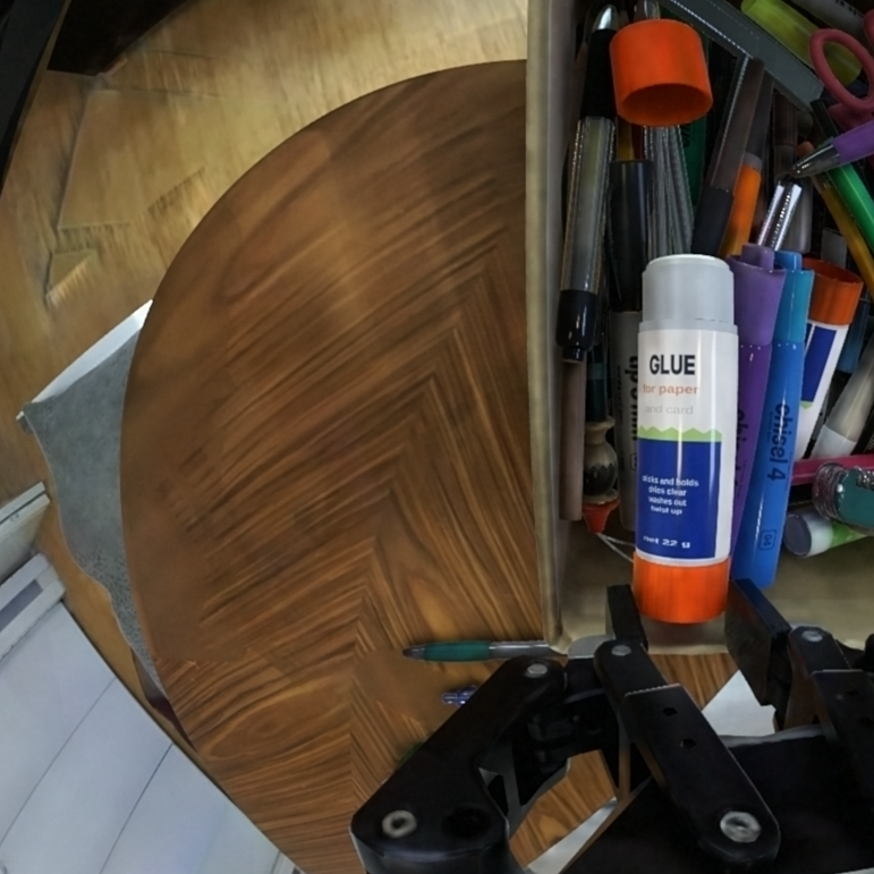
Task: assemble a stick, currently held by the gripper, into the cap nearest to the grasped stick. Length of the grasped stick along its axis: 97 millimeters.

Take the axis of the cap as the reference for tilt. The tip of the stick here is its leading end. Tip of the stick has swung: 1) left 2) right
2

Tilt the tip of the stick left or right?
Left

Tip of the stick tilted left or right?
Right
